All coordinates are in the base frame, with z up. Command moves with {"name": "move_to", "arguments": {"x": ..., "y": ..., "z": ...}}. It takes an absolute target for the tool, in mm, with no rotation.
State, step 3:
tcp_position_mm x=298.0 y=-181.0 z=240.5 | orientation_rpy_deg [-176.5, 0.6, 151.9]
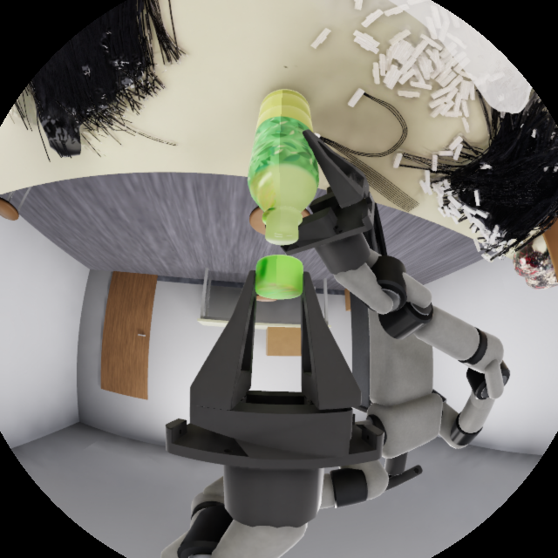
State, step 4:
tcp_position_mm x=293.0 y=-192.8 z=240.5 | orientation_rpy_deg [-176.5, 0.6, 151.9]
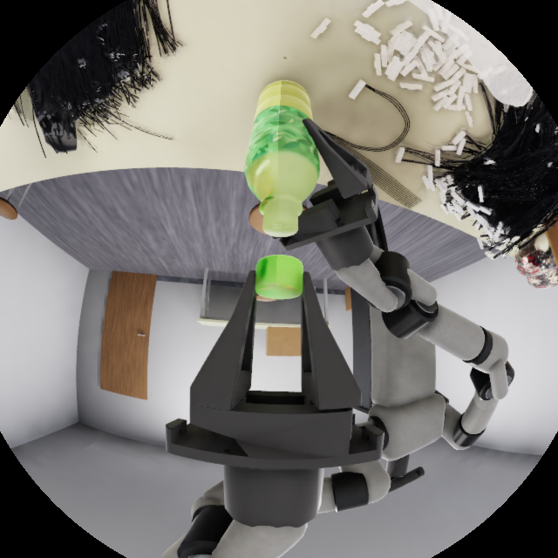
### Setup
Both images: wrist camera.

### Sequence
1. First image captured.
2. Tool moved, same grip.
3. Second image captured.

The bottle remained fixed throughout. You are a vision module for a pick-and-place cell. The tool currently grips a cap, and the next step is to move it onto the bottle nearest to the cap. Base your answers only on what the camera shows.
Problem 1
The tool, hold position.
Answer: {"name": "move_to", "arguments": {"x": 293.0, "y": -192.8, "z": 240.5}}
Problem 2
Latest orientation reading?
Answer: [-176.5, 0.6, 151.9]
